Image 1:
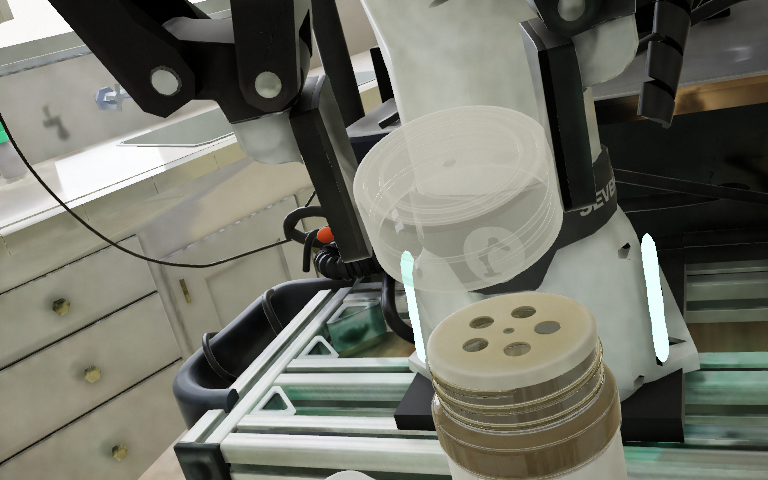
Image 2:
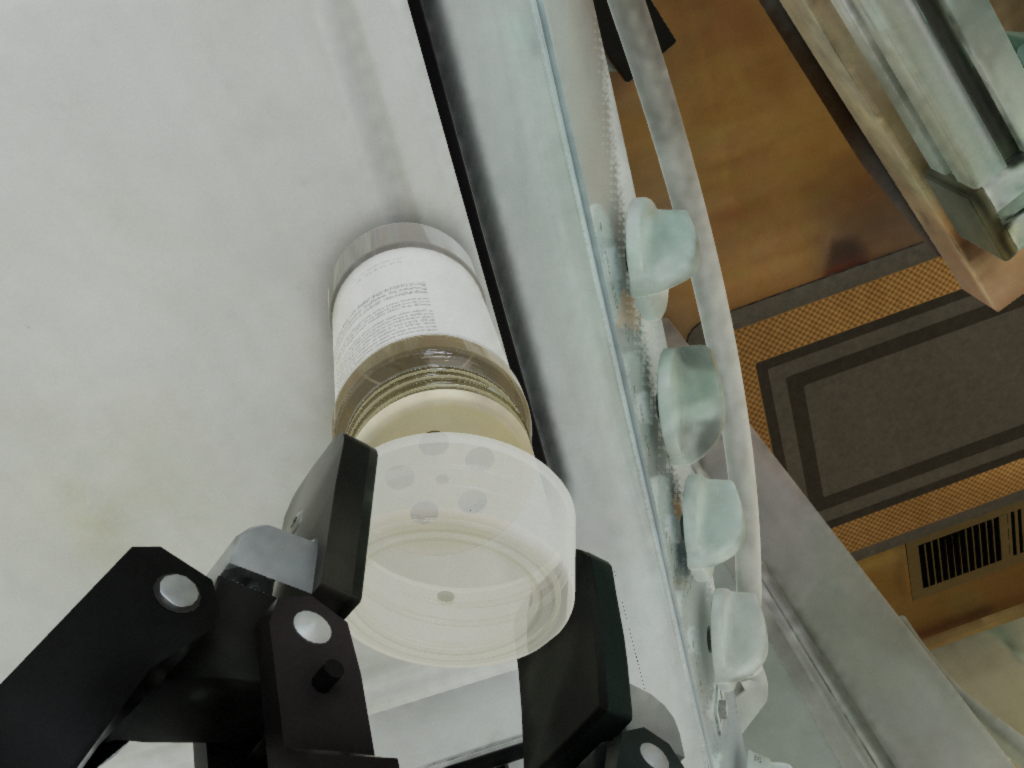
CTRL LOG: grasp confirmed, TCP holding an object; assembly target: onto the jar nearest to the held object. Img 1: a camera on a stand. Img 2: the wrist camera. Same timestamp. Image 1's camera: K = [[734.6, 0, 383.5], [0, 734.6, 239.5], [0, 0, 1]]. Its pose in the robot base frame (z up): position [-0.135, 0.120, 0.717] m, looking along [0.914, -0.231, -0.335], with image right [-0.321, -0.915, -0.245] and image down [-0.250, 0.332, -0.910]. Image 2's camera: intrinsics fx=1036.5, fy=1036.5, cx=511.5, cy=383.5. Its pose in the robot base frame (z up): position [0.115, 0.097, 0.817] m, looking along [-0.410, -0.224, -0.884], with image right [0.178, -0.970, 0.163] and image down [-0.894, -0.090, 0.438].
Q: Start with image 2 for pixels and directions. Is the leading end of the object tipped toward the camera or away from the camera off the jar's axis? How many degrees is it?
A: 14 degrees toward

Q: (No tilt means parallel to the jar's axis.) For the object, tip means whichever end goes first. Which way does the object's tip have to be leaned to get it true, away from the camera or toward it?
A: Away

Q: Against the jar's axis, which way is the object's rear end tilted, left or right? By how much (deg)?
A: 14 degrees left

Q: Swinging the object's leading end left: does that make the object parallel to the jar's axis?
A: Yes

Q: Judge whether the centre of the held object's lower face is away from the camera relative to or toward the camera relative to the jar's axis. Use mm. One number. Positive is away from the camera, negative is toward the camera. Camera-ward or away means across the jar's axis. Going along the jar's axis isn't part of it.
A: -7.7

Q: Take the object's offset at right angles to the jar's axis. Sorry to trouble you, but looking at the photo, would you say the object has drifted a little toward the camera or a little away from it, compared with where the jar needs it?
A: toward
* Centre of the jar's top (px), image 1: (508, 330)
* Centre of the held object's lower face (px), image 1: (465, 223)
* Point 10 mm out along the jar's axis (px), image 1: (500, 291)
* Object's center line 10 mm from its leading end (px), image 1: (456, 189)
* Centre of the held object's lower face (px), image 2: (454, 517)
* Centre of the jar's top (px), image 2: (442, 480)
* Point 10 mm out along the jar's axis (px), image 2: (447, 506)
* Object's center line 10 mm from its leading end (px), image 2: (449, 561)
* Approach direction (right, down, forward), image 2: [-0.16, -0.44, 0.88]
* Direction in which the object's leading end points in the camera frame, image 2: [0.05, -0.67, 0.74]
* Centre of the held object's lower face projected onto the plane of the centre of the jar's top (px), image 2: (440, 447)
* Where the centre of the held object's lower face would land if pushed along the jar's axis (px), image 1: (487, 320)

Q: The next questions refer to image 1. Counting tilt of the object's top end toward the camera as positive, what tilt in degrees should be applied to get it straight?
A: -20°

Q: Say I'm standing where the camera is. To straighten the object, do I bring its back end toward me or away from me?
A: Away
